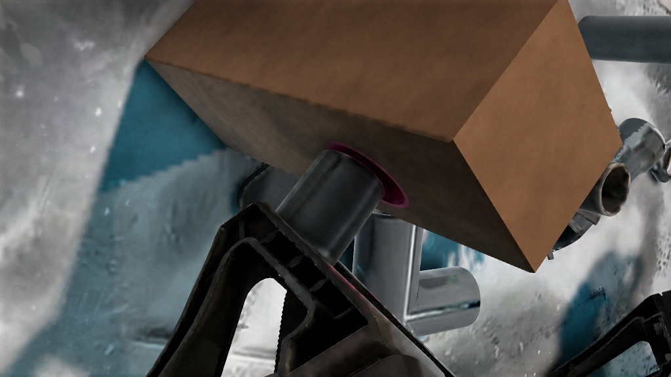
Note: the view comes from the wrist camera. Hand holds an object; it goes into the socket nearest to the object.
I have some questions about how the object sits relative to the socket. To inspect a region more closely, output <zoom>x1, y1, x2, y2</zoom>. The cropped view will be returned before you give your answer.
<zoom>270, 100, 440, 270</zoom>
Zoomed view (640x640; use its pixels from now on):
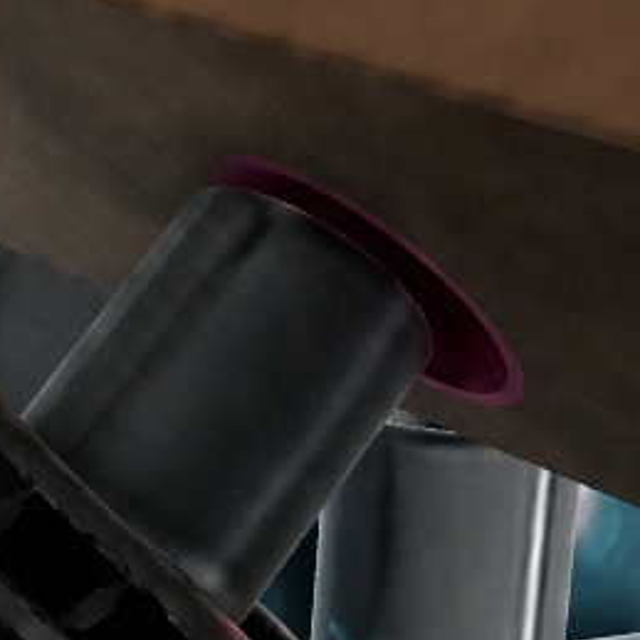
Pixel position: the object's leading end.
(315, 272)
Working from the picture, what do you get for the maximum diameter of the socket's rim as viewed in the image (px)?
344 px
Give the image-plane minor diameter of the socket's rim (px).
98 px
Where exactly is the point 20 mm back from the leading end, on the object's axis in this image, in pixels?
(139, 507)
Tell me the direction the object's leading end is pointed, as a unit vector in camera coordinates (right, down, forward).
[0.57, -0.76, 0.33]
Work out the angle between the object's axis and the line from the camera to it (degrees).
69°
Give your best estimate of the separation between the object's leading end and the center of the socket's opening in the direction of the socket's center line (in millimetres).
1 mm
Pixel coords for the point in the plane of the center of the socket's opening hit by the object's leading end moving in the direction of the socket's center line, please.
(322, 263)
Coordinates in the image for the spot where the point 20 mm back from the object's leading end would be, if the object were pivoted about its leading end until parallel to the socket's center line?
(129, 506)
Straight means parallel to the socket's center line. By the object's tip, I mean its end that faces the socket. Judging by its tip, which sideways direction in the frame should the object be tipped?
Right
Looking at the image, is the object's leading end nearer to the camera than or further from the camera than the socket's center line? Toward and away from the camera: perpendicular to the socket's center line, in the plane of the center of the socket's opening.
further
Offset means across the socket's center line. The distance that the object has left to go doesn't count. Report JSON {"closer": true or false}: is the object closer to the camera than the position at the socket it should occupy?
{"closer": false}
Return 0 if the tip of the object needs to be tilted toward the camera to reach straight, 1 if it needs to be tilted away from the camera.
0
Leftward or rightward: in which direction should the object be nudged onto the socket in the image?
Rightward
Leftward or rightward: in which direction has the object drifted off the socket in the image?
Leftward
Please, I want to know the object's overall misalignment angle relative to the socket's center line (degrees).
5°
